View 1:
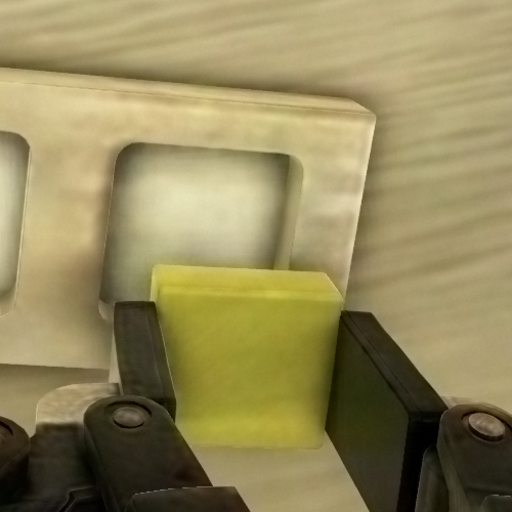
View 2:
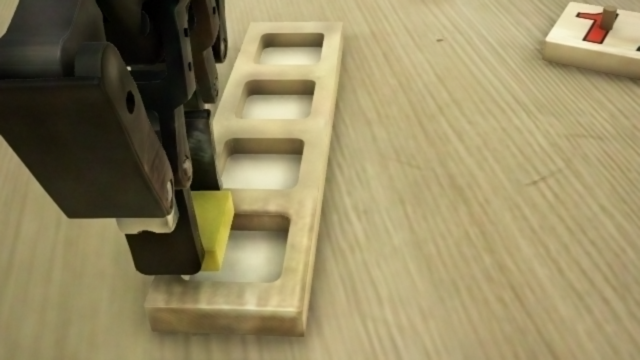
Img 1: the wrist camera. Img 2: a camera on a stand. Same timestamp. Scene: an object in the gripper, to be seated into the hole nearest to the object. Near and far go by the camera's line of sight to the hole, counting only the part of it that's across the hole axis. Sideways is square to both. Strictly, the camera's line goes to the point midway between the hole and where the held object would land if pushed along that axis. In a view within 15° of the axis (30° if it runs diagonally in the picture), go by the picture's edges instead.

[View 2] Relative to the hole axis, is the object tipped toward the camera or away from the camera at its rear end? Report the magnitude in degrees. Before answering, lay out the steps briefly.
If it were straight, the object would be seen about 48° from end-on
It's seen about 50° from end-on
Its rear end leans 50 - 48 = 2° away from the camera, so its leading end points toward the camera
Answer: 2° away
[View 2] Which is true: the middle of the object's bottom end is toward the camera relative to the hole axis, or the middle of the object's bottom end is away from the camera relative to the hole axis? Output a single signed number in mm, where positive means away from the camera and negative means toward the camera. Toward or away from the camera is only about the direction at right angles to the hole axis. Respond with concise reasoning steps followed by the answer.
View 2: leading end at (187, 241), hole at (237, 245)
View 1: leading end at (231, 342), hole at (200, 241)
Let g be the gap along the axis, d the offset away from view 2's camera, and s the offset to the right in view 2
s ≈ -17.3 mm
In view 2 it looks 4.9 mm out along the axis: 0.73 g + 0.69 d + 0.03 s = 4.9
In view 1 it looks -3.6 mm across the axis (right is positive): -0.97 d + 0.23 s = -3.6
Solving: g = 7.8 mm, d = -0.4 mm
Answer: -0.4
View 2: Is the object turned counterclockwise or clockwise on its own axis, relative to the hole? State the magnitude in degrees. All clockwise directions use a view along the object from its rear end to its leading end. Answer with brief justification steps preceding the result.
Across its leading end, its midline runs from (146, 241) to (228, 241)
Matched to the hole, that would run from (147, 240) to (227, 242)
So it's rolled about 2° counterclockwise
Answer: 2° counterclockwise
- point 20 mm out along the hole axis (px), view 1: (223, 284)
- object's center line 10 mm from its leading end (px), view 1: (242, 369)
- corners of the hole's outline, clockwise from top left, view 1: (117, 139), (307, 155), (278, 336), (95, 325)
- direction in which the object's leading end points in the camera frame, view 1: [-0.06, -0.21, 0.97]
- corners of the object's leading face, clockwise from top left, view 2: (157, 213), (235, 212), (220, 273), (134, 273)
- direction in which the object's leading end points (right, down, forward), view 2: [0.06, 0.80, 0.60]
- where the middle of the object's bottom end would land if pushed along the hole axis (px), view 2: (191, 256)
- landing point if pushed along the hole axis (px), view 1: (222, 323)
